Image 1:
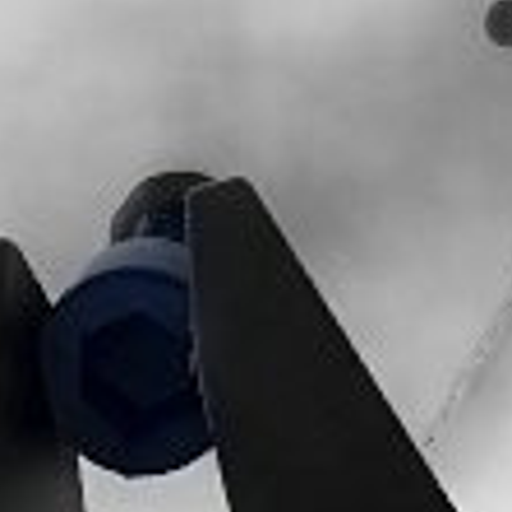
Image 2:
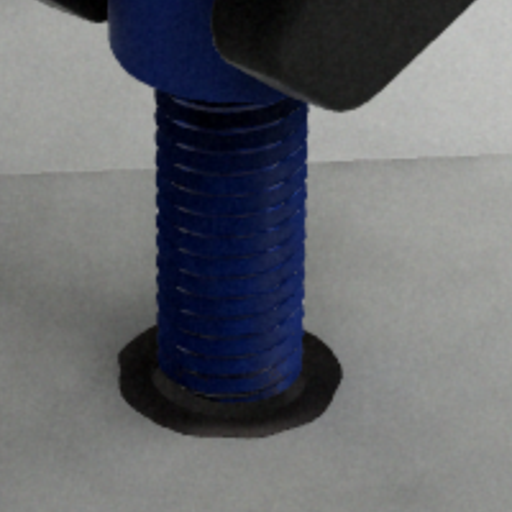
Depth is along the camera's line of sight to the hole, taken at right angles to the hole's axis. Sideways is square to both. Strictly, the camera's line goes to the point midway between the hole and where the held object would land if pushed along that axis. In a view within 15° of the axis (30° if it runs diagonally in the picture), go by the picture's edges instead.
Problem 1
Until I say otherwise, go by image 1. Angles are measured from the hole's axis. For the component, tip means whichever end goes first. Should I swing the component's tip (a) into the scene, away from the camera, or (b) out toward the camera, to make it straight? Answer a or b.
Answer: b
